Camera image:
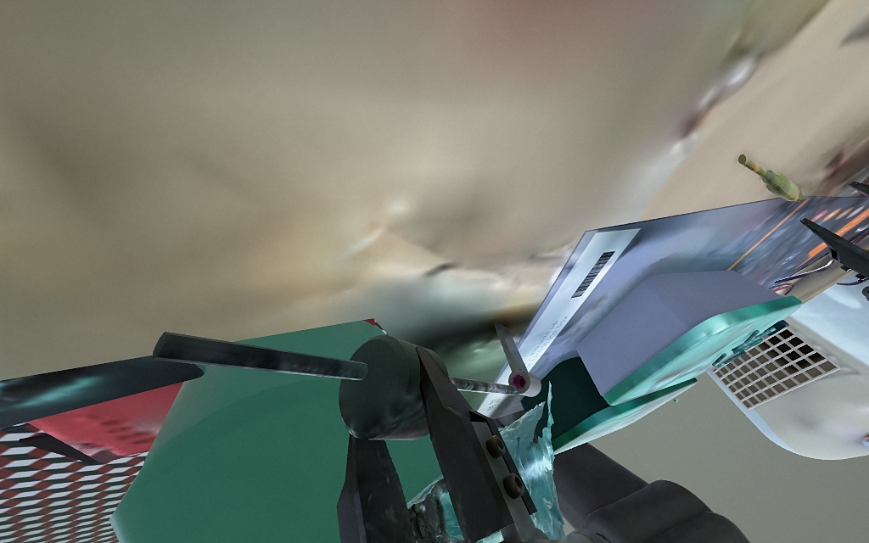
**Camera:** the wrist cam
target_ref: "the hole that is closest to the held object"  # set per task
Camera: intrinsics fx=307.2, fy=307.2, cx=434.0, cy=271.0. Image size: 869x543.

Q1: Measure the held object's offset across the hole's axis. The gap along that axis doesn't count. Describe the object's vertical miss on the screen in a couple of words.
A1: Too far down

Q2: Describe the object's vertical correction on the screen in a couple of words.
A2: Move it up

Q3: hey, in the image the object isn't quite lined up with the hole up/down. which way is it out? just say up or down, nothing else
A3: down

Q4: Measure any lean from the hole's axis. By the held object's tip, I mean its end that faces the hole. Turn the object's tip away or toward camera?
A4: away

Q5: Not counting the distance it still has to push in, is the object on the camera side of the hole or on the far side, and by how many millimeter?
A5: On the far side, 2.2 mm.

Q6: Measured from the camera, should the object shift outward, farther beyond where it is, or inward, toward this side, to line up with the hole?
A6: Inward

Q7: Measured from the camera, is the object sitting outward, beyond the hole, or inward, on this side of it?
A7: Outward
